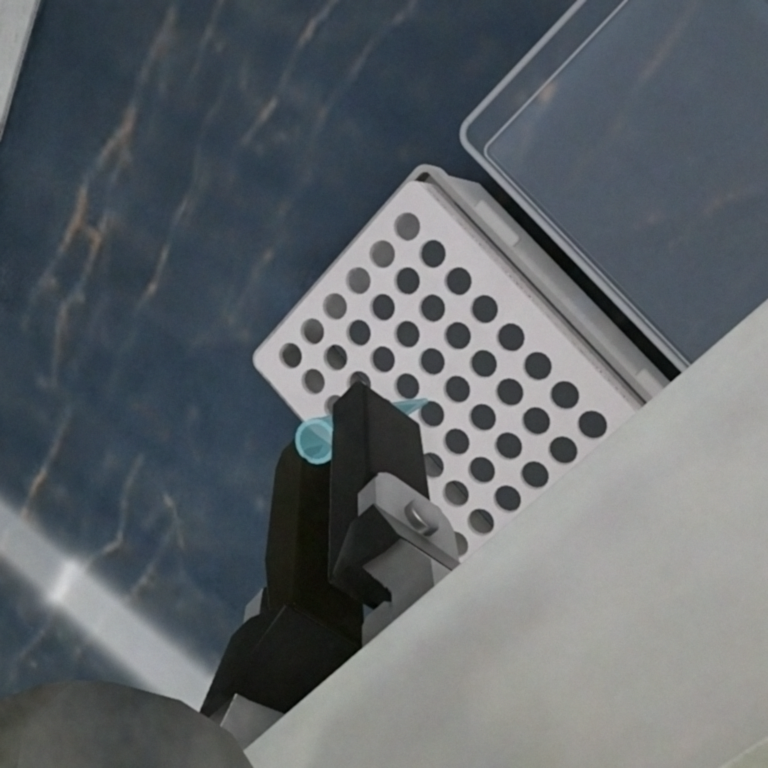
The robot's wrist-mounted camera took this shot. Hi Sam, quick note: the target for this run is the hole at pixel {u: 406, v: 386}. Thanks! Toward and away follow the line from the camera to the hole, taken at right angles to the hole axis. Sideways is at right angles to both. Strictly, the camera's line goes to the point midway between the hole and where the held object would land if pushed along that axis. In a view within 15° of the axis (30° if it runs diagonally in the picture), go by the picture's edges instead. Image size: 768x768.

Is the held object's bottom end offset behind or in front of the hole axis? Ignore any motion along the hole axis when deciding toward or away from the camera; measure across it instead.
in front

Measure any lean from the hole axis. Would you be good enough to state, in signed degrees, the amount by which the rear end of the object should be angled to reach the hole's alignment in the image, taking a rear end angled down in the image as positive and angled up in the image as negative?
+2°

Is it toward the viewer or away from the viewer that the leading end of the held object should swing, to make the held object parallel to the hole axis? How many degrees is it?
toward, 2°

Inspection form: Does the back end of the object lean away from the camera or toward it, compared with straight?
The back end leans 2° toward the camera.

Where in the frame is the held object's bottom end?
(425, 400)

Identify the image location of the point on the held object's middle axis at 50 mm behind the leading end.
(352, 426)

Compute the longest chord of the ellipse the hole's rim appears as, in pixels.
27 px

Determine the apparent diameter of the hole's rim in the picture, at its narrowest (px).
25 px

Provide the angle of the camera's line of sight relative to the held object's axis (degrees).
20°

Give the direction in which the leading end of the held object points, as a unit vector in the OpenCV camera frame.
[0.37, -0.10, 0.92]

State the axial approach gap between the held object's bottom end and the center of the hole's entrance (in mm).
2.5 mm

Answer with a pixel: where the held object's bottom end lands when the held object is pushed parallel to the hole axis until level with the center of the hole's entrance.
(428, 399)

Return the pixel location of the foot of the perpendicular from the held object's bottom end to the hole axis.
(403, 388)

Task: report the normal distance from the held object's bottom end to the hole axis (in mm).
7.5 mm
